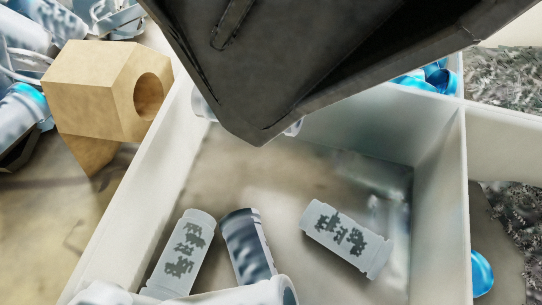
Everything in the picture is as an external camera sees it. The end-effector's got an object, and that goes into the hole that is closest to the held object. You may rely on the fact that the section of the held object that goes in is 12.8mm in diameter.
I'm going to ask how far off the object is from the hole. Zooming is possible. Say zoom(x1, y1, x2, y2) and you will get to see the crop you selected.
zoom(100, 30, 240, 170)
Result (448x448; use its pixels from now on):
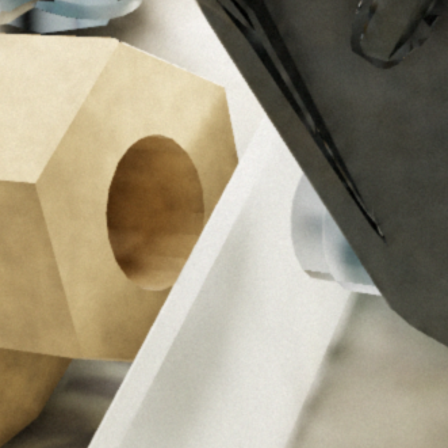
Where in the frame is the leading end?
(321, 216)
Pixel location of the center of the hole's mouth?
(158, 213)
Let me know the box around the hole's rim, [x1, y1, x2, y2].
[106, 134, 204, 290]
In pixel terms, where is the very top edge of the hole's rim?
(162, 135)
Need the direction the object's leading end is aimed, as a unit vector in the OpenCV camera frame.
[-0.94, -0.16, 0.32]
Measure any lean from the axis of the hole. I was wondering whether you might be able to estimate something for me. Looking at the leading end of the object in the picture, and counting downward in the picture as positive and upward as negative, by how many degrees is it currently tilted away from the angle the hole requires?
-2°
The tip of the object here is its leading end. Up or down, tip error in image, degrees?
Up 2°
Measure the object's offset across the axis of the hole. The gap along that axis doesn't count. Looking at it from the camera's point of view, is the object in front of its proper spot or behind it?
front
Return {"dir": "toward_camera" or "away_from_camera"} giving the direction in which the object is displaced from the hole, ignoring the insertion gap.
{"dir": "toward_camera"}
